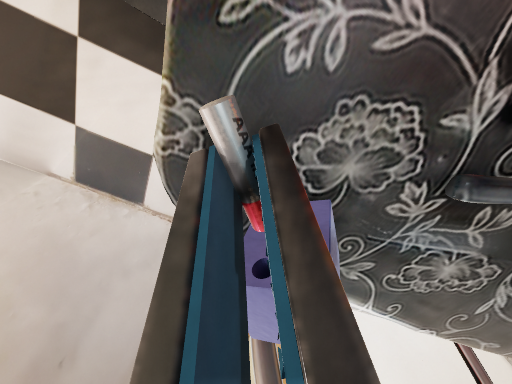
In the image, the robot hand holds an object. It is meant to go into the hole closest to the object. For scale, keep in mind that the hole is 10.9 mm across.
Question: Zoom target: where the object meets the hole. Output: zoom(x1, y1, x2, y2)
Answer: zoom(160, 120, 360, 320)
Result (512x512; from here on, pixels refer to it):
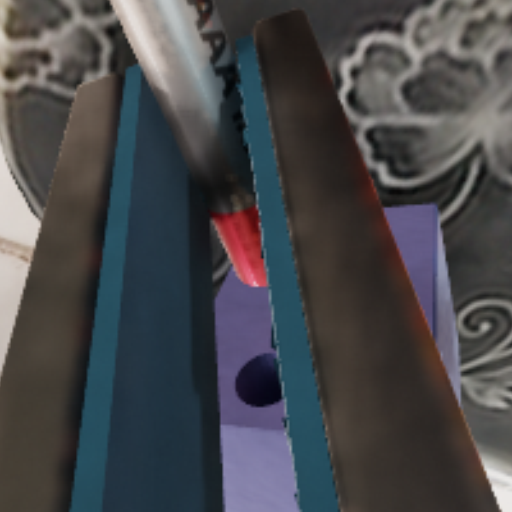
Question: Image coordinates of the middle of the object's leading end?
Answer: x=273, y=268
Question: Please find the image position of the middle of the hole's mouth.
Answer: x=266, y=378
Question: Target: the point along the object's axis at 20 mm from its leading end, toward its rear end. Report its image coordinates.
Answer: x=225, y=150
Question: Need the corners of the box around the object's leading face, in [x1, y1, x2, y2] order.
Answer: [239, 244, 308, 294]
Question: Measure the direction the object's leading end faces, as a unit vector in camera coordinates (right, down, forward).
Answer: [0.33, 0.81, 0.48]
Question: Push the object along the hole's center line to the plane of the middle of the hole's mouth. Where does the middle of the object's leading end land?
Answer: x=310, y=372
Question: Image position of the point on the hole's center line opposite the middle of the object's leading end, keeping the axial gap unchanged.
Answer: x=225, y=276
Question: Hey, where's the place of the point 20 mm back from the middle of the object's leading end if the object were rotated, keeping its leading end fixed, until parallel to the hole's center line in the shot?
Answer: x=231, y=145
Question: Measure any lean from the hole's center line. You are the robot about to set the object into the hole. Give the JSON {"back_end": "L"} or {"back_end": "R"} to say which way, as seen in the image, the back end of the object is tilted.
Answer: {"back_end": "L"}
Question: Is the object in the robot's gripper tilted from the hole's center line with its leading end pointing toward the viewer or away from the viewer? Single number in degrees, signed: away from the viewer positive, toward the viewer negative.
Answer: 2
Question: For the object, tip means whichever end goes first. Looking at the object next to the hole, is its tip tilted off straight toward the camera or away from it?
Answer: Its tip is tilted off away from the camera.
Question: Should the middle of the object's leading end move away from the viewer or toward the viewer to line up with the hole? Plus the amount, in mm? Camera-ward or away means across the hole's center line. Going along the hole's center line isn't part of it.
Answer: Away, 2 mm
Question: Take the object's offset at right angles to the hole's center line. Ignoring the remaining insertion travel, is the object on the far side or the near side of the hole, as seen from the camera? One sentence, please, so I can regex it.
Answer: It is on the near side.
